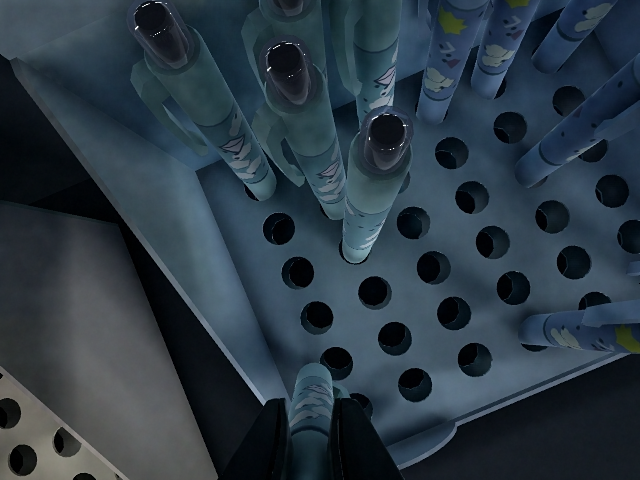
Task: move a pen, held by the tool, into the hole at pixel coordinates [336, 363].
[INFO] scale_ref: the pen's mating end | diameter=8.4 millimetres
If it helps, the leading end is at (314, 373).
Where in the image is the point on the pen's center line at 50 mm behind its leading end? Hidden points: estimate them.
(312, 407)

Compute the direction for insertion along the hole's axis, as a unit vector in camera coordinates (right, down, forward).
[0.08, 0.05, 1.00]

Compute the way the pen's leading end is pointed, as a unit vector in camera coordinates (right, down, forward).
[0.00, 0.07, 1.00]

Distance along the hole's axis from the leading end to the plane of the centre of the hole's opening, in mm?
Can't tell exactly when looking along the axis: probably 0 to 15 mm. A side view would help.

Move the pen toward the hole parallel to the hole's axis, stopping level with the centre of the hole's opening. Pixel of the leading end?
(315, 373)

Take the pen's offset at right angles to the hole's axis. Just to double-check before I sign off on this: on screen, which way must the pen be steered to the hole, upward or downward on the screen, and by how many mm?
Upward, 3.3 mm

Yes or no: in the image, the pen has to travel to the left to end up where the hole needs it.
No

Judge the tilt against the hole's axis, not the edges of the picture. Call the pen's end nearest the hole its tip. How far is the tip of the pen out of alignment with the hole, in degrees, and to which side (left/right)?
4 degrees, left

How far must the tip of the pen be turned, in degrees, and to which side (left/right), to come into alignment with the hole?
4 degrees, right

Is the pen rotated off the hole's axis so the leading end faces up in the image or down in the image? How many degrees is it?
Down, 1°

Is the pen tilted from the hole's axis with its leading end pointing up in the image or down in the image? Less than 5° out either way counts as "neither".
neither

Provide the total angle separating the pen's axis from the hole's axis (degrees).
5°
